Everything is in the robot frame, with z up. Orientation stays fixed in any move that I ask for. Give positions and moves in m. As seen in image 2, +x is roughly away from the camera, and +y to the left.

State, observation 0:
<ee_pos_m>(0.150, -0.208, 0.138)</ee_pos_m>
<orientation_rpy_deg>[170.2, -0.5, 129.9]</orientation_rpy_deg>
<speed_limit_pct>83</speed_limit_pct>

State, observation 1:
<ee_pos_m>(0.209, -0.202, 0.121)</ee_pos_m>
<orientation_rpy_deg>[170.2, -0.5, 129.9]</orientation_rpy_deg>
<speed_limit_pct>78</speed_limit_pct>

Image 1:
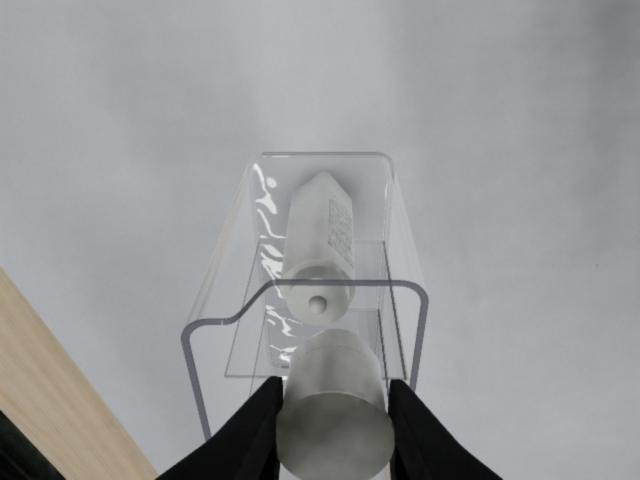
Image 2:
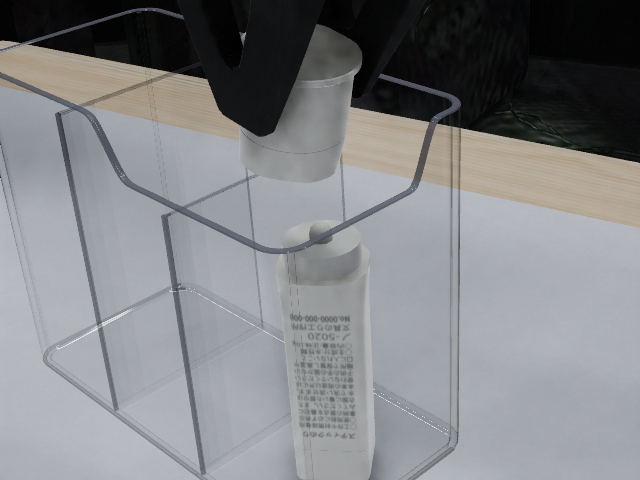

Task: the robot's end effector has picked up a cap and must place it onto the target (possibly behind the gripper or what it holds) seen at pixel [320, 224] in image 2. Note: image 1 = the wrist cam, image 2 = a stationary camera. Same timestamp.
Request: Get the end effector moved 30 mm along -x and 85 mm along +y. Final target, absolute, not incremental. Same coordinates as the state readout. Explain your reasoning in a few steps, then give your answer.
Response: Now at (0.209, -0.202, 0.121)
Move by (-0.030, 0.085, 0.000)
x: 0.209 - 0.030 = 0.179
y: -0.202 + 0.085 = -0.117
z: 0.121 + 0.000 = 0.121
Answer: (0.179, -0.117, 0.121)
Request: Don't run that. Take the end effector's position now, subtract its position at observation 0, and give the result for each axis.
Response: (0.059, 0.006, -0.017)
